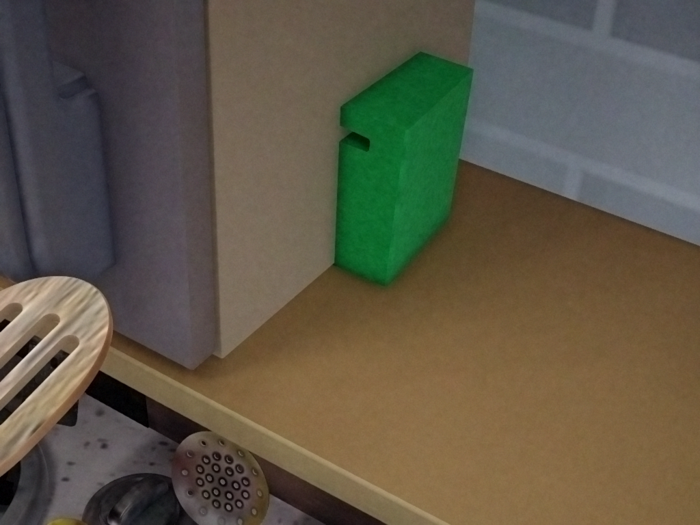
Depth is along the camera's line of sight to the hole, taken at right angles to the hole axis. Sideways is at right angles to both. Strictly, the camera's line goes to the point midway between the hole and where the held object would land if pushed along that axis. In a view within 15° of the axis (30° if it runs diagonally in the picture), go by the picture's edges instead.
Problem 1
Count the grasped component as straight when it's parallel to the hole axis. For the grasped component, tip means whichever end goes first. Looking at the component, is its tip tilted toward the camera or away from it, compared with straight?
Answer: toward

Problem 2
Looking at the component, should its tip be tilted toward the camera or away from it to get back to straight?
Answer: away

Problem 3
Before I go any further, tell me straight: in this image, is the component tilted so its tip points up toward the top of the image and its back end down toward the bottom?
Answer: Yes

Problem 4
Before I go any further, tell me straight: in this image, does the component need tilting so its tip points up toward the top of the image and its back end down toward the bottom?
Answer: No

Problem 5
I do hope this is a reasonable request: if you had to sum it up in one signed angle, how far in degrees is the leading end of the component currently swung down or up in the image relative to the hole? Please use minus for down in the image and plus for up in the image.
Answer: +6°

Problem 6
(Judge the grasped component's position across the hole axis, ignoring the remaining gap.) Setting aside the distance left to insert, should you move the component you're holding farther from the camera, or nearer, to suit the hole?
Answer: Nearer

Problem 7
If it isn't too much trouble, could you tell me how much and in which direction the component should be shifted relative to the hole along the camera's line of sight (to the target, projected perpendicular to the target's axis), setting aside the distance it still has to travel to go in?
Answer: 4.3 mm toward the camera

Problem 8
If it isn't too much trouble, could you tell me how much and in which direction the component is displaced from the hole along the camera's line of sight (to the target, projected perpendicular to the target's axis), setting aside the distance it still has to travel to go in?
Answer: 4.3 mm away from the camera

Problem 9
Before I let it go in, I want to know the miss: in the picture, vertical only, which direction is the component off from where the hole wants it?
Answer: Up

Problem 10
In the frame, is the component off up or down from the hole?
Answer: up

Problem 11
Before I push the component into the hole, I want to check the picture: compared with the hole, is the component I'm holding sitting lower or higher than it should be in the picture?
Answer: higher
